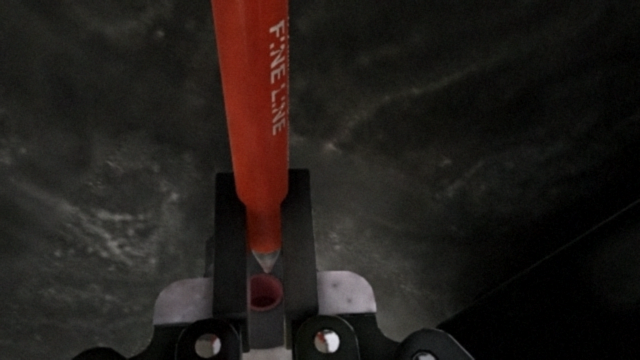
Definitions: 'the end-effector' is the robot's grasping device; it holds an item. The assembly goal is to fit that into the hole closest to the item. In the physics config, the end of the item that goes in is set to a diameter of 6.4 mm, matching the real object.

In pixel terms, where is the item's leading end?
[267, 271]
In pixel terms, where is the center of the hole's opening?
[261, 291]
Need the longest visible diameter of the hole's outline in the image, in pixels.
36 px
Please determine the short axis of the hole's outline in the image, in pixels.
31 px
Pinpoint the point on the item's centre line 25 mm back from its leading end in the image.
[264, 228]
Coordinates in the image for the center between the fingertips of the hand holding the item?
[263, 196]
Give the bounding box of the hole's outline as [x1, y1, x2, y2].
[243, 276, 279, 307]
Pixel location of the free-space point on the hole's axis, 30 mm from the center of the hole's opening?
[258, 230]
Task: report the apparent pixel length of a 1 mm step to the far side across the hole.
2.8
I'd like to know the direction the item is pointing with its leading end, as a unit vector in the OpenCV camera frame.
[-0.04, 0.57, 0.82]
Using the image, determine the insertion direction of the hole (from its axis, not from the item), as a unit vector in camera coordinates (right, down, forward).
[-0.04, 0.68, 0.73]
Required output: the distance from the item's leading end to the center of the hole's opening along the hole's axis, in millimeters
10.6 mm
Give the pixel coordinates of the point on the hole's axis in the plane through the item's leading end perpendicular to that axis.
[260, 271]
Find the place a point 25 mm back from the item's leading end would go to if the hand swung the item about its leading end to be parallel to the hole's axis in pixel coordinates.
[265, 216]
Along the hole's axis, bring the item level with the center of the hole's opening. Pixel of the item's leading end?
[268, 291]
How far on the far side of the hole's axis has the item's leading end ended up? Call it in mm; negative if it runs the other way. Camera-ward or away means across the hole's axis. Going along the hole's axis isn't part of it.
0.0
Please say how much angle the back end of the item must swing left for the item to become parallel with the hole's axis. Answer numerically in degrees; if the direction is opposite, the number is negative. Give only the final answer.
-1
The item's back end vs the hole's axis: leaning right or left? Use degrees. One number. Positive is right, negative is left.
-1
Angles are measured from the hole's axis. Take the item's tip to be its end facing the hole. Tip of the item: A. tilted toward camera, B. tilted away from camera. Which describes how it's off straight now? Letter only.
B
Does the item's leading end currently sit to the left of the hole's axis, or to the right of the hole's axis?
right
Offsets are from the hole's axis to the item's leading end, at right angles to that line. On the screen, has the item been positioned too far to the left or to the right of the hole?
It has been positioned too far to the right.
